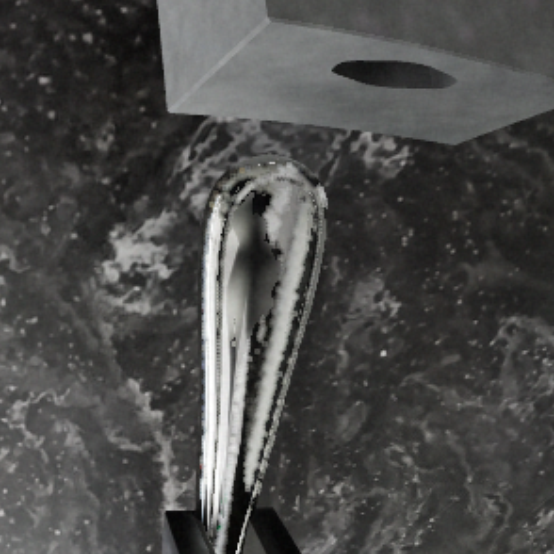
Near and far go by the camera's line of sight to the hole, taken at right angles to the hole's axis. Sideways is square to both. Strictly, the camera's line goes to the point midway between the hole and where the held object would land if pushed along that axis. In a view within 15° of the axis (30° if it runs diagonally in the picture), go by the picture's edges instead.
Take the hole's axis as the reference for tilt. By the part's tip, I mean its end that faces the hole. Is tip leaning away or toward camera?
toward
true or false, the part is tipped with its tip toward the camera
true
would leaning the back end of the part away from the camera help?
no
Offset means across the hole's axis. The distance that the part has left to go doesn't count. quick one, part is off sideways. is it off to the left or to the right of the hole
to the left
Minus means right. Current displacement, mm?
21.4 mm
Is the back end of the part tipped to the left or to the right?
left
